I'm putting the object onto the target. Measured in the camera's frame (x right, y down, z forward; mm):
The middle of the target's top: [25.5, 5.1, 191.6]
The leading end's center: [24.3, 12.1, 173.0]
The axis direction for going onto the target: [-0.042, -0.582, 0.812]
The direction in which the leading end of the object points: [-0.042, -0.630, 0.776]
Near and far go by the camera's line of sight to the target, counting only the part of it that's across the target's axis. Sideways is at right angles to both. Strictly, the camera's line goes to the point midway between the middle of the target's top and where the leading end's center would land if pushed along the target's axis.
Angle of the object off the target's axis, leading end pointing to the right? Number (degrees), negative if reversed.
+1
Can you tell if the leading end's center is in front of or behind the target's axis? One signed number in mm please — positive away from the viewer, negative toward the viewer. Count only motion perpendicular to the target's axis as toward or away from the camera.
-5.5
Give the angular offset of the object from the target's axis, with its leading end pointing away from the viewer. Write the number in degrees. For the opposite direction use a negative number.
-3
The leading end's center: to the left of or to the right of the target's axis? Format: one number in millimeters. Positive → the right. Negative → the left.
-0.5
